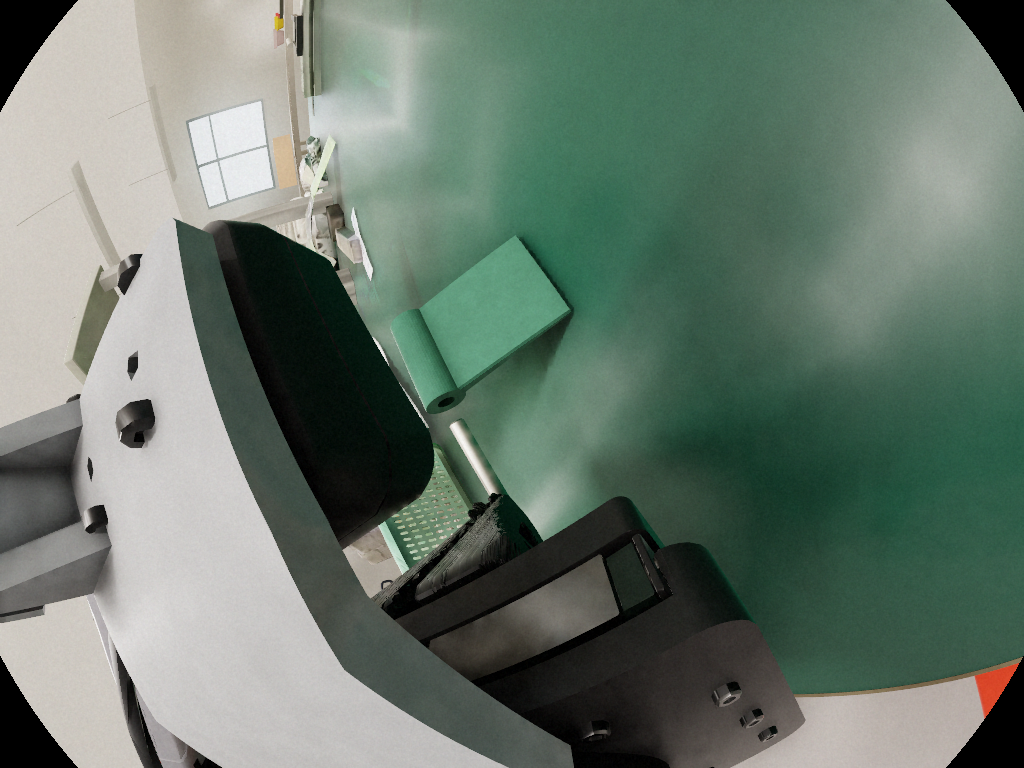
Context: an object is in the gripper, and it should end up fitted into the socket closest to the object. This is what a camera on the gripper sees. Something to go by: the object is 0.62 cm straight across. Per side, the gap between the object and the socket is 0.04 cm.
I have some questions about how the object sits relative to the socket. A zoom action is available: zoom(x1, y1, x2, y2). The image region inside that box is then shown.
zoom(400, 370, 510, 480)
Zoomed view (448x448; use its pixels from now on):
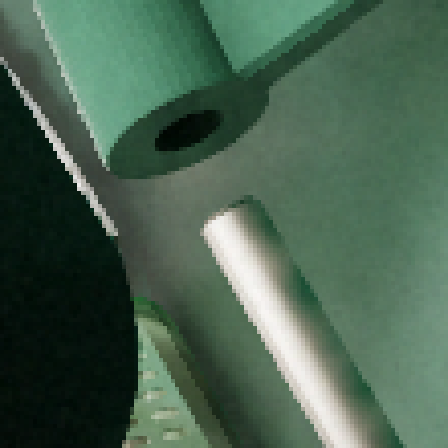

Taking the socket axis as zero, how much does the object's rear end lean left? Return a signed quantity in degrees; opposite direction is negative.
-4

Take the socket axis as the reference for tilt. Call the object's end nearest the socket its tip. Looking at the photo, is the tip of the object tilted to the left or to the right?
To the left.

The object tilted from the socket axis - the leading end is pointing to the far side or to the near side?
Near side

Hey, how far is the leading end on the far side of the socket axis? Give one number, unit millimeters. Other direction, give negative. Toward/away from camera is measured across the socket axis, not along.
6.1

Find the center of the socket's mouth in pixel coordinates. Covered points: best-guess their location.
[188, 131]

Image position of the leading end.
[227, 210]

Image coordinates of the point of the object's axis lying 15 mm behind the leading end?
[308, 351]

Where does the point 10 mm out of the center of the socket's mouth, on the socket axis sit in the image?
[234, 225]

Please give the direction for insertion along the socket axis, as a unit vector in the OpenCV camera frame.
[-0.46, -0.81, 0.35]

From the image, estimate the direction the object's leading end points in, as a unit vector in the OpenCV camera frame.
[-0.51, -0.84, 0.16]

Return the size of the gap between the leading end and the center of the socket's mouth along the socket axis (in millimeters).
6.3

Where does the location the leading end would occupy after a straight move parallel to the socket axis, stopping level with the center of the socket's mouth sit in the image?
[199, 153]

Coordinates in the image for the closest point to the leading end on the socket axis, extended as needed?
[216, 190]

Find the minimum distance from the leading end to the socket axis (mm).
6.1
